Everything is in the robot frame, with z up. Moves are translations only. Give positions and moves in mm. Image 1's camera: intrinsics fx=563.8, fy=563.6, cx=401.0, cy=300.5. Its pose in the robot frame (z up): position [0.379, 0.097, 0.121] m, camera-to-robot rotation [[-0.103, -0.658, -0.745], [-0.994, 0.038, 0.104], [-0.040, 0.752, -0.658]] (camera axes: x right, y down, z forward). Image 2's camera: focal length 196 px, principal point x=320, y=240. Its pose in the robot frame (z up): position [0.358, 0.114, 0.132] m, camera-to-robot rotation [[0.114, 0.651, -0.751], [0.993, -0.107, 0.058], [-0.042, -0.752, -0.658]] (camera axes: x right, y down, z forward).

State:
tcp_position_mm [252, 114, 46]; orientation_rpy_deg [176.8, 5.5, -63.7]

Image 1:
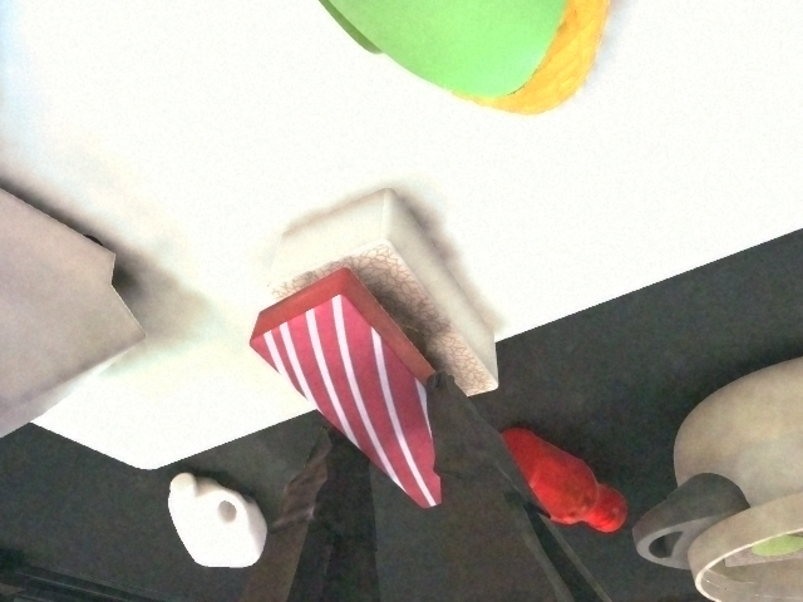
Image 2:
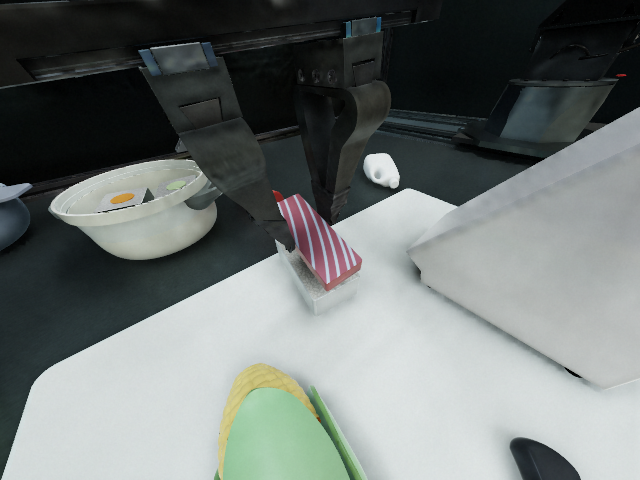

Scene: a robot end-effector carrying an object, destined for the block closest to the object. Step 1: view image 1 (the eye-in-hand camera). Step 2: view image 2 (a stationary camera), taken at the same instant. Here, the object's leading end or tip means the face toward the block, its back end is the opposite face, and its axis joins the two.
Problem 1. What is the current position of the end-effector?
[252, 114, 46]
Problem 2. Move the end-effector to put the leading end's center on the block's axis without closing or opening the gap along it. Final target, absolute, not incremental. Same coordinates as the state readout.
[252, 114, 46]
